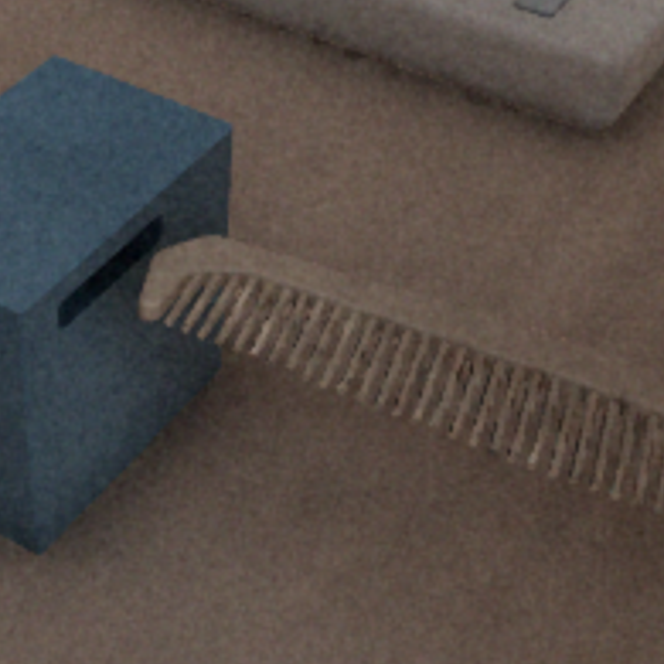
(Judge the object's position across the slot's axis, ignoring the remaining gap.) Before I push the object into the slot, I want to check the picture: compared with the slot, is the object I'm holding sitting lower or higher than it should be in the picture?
higher
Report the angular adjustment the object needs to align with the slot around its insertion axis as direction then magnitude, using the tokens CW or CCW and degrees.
CCW 9
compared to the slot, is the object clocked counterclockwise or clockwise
clockwise
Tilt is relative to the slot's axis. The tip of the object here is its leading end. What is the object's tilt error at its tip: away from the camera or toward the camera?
The tip is off by 5° toward the camera.
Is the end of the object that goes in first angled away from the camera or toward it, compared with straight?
toward
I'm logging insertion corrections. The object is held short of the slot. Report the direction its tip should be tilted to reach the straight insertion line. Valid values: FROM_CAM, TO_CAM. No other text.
FROM_CAM
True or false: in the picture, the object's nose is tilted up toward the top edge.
False
